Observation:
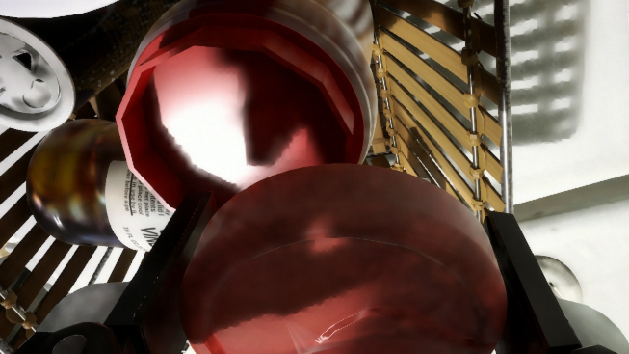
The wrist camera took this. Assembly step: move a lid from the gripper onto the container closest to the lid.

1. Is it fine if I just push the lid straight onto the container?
No. Shift the lid 0.0320 m to the left and 0.0092 m nearer to the camera. Then push it straight on.

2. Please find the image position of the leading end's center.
[346, 281]

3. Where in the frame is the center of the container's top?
[237, 152]

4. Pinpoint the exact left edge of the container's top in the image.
[116, 124]

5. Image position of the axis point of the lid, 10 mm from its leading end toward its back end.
[344, 321]

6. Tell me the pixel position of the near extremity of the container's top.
[253, 44]

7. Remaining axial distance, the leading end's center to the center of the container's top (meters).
0.0252 m

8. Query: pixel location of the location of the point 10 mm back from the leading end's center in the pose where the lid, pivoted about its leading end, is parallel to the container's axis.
[343, 321]

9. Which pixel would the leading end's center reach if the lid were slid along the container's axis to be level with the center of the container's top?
[351, 207]
